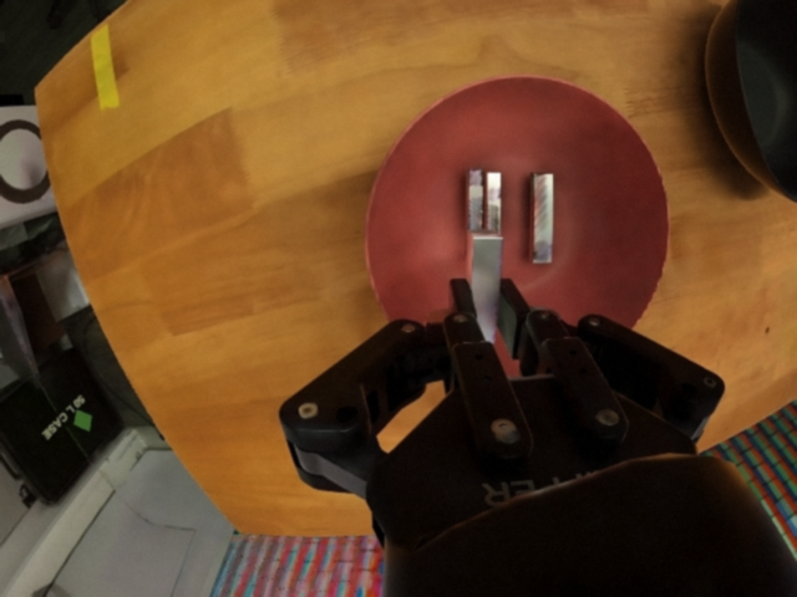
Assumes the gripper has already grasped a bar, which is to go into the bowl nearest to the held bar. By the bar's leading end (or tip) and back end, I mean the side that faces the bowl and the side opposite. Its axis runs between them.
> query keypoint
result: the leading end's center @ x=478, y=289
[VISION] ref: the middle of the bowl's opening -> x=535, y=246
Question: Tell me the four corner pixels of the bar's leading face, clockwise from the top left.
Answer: x=466, y=228, x=495, y=229, x=487, y=342, x=462, y=343
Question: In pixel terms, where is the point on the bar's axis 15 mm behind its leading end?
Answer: x=484, y=301
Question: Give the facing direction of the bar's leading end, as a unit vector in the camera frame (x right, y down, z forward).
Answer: [0.03, -0.38, 0.93]
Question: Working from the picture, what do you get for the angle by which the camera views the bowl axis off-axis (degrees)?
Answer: 22 degrees
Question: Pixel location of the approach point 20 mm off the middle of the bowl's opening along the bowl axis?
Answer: x=548, y=257
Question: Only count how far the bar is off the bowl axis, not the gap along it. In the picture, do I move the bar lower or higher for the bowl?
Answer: Move it higher in the picture.
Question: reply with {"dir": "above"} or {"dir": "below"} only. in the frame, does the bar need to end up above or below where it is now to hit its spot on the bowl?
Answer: {"dir": "above"}
